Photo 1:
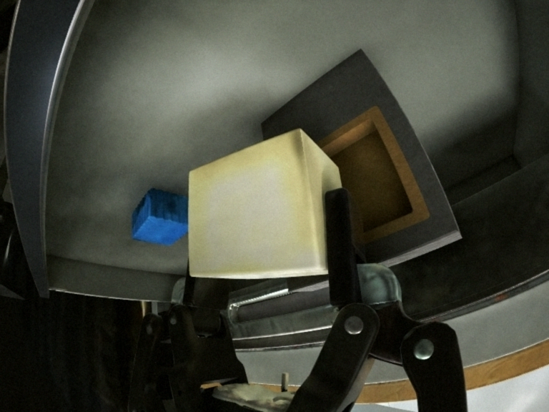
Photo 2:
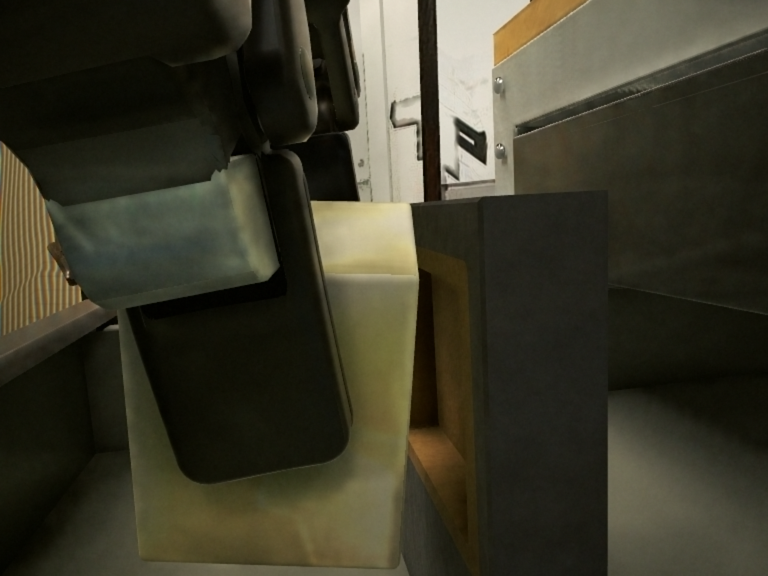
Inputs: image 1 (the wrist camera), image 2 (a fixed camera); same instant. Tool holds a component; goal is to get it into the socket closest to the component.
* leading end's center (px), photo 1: [291, 227]
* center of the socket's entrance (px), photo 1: [337, 188]
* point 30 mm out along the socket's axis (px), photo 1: [295, 165]
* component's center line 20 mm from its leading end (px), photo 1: [268, 220]
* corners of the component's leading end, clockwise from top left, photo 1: [242, 193], [340, 166], [354, 271], [247, 281]
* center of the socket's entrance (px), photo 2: [423, 373]
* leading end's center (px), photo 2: [406, 351]
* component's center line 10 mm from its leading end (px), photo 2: [351, 348]
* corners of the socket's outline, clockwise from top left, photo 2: [393, 256], [458, 280], [468, 546], [402, 428]
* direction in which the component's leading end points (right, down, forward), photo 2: [1.00, 0.05, -0.01]
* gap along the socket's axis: 8.6 mm
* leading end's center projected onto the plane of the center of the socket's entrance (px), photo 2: [452, 347]
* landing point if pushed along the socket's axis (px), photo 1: [303, 230]

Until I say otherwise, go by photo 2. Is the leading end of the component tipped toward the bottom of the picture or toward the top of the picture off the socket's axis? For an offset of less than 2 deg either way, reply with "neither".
down

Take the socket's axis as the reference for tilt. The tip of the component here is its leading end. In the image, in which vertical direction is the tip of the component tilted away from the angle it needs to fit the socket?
Down

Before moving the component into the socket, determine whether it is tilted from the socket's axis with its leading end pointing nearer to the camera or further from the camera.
nearer

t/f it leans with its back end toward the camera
false

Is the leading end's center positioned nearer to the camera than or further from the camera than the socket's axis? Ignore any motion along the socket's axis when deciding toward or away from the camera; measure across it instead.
nearer

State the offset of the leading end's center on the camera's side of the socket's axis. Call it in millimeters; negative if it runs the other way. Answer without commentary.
25.9

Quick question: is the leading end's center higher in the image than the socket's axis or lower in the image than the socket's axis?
higher

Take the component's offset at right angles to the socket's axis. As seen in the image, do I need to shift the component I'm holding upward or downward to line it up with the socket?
downward

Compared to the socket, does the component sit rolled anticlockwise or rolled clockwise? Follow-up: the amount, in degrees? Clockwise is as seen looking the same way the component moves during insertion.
9.6 deg clockwise

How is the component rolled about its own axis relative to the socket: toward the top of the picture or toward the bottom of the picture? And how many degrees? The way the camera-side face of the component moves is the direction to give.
9.6 deg down
